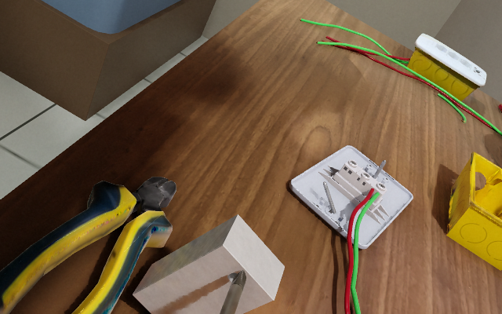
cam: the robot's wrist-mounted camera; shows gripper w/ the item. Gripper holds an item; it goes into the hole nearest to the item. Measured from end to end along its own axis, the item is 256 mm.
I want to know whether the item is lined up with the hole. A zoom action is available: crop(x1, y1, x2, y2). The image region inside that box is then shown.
crop(200, 214, 300, 314)
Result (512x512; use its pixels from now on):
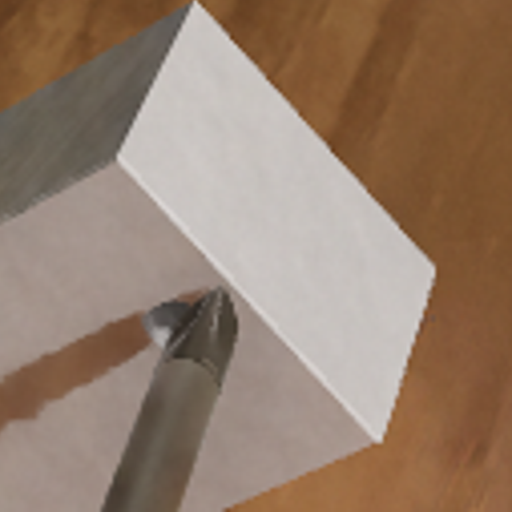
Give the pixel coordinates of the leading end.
(221, 289)
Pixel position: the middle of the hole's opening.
(178, 329)
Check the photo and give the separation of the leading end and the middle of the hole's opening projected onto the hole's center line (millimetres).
1.0 mm
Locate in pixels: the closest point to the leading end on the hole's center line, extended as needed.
(174, 336)
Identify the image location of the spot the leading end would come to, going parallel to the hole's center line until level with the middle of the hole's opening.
(224, 281)
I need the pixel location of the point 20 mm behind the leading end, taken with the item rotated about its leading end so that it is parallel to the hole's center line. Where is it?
(154, 448)
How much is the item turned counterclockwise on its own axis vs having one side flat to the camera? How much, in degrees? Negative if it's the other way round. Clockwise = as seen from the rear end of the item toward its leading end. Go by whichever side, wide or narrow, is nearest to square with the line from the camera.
-32
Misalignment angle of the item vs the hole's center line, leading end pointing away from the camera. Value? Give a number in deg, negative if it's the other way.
10
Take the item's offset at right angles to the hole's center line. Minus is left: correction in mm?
-2.2 mm
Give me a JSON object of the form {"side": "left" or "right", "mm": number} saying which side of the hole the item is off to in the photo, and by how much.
{"side": "right", "mm": 2.2}
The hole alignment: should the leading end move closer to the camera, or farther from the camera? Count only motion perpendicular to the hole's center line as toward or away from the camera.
Farther
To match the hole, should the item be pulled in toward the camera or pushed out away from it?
Pushed out
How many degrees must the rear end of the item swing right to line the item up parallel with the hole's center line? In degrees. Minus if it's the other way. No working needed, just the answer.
-1
